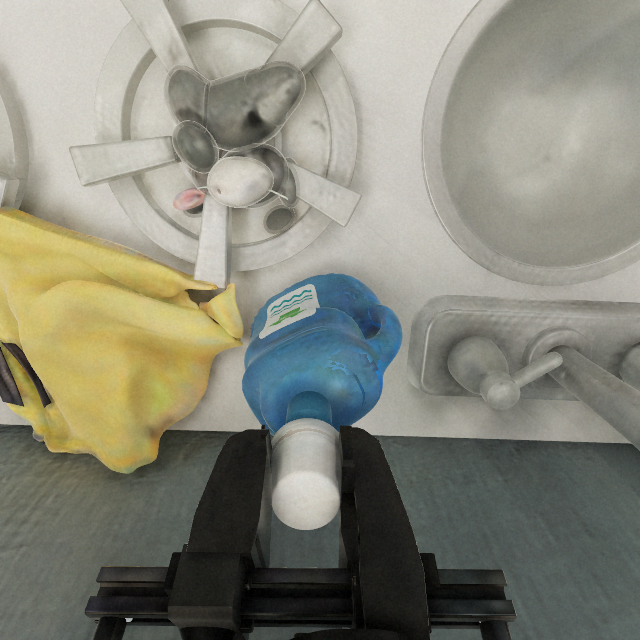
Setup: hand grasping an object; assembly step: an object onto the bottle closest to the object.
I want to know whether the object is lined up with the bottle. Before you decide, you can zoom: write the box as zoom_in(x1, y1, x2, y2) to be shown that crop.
zoom_in(210, 340, 400, 530)
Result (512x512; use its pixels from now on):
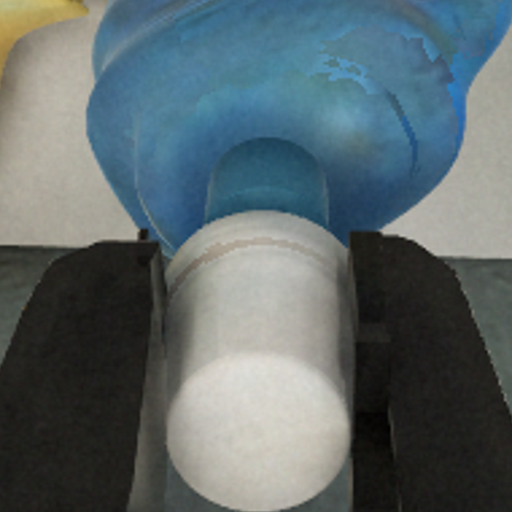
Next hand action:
Tilt the object's tail end 4° to the far side, pivoting on its leading end. Move the object 0.71 cm to the near side. Then push it straight on.
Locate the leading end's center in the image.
[263, 301]
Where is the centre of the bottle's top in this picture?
[265, 243]
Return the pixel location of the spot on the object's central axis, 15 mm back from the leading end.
[260, 380]
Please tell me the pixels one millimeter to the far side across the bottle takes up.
7.1
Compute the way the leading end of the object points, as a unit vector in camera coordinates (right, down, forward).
[-0.01, -0.25, 0.97]
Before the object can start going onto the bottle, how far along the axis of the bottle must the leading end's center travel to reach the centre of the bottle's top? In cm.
0.15 cm
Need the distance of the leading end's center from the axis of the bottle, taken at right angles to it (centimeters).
0.71
